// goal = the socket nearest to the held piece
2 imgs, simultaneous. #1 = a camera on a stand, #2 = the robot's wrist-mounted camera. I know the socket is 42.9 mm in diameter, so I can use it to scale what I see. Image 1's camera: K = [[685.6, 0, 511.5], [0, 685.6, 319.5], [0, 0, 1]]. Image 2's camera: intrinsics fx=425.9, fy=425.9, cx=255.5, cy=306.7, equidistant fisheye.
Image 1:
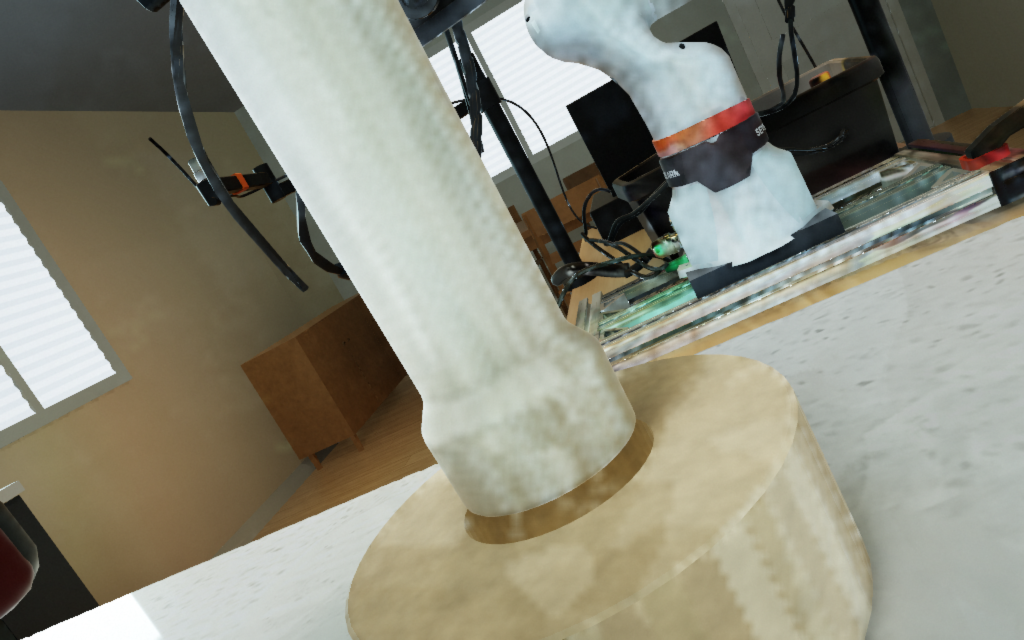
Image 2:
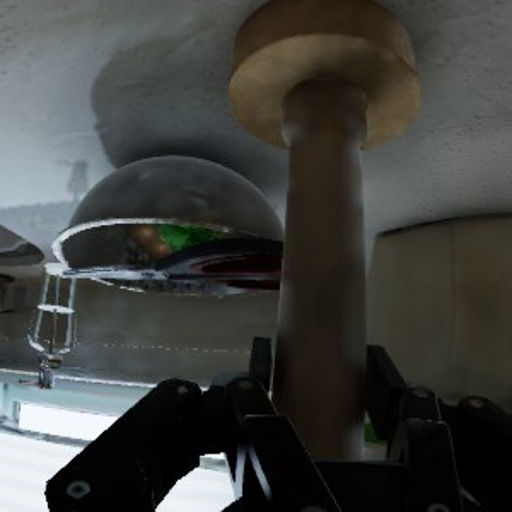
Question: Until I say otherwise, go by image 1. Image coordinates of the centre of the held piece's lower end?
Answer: (551, 461)

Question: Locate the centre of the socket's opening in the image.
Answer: (556, 475)

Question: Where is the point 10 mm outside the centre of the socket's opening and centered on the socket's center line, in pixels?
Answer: (533, 434)

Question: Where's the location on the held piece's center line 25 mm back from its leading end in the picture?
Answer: (493, 358)

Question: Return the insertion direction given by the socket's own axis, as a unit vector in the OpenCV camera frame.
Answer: [0.47, 0.87, 0.18]

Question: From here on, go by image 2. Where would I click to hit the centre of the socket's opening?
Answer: (324, 105)

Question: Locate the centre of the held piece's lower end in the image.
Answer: (324, 104)

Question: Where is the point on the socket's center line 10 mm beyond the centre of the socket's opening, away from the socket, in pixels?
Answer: (325, 120)

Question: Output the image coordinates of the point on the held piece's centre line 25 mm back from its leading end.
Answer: (324, 144)

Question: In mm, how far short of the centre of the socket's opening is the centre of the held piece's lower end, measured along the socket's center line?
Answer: 2.0 mm

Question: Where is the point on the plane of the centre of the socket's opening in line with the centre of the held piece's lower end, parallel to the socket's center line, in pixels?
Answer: (324, 101)

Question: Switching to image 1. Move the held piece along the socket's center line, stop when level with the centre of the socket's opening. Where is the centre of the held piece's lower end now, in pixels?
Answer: (555, 469)

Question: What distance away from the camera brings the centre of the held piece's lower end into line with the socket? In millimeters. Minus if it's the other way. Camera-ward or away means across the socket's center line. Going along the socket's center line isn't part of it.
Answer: -2.8

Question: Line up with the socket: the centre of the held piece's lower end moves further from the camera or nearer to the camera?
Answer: nearer

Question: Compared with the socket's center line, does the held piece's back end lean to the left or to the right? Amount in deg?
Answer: 1° left

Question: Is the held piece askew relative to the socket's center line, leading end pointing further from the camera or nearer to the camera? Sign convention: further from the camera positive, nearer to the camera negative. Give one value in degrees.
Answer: -1

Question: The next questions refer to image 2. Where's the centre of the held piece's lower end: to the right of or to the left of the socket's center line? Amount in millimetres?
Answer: 0.4 mm left

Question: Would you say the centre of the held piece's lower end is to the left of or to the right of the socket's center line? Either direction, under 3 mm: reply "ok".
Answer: ok
